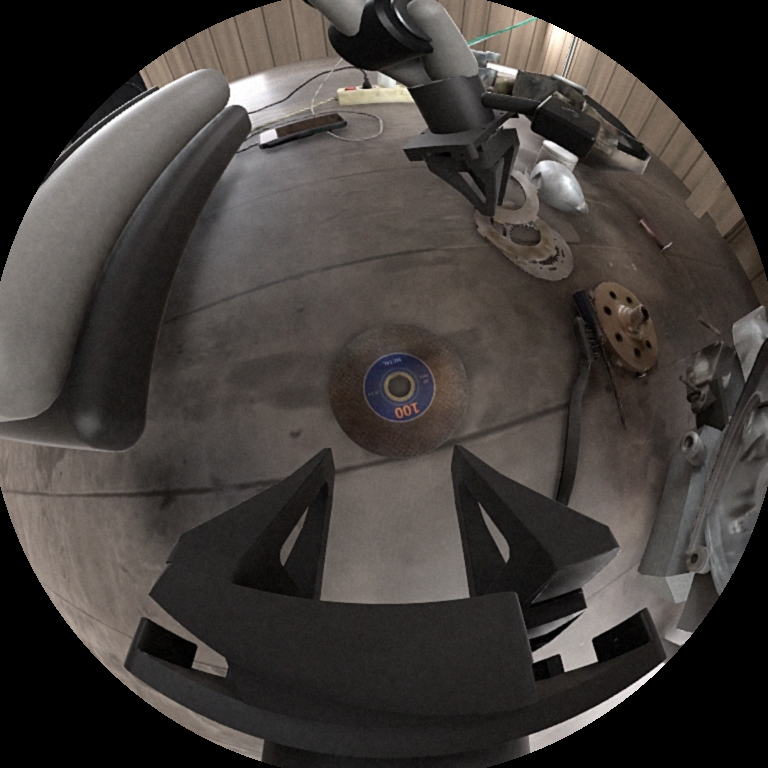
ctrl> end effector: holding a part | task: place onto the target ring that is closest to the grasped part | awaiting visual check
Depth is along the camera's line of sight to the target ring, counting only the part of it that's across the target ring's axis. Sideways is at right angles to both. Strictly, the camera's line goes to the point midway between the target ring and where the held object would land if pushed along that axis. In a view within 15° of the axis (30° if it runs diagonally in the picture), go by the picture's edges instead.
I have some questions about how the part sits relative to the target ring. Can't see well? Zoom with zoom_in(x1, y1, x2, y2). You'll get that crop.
zoom_in(400, 80, 620, 300)
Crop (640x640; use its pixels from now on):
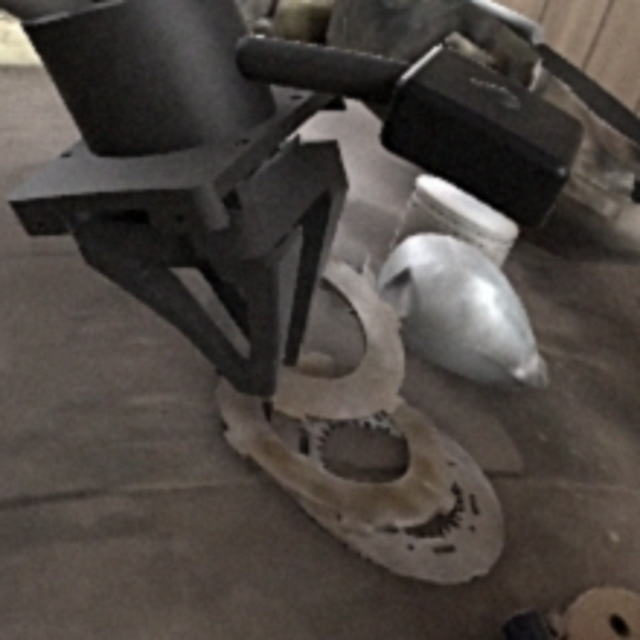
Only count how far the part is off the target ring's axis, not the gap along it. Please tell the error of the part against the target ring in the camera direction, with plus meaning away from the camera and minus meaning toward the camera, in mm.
+29.0 mm
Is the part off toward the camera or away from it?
away
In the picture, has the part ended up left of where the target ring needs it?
Yes
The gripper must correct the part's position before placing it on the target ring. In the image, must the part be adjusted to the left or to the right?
To the right
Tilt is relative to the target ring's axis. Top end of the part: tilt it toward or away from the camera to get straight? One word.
away
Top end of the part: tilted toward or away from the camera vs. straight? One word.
toward
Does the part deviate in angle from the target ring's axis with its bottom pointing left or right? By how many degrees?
left, 13°
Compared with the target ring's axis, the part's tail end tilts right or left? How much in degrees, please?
right, 13°
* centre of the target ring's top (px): [339, 426]
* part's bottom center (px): [295, 317]
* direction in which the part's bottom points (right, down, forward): [-0.05, -0.05, 1.00]
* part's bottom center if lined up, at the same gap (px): [358, 385]
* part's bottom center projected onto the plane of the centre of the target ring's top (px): [280, 358]
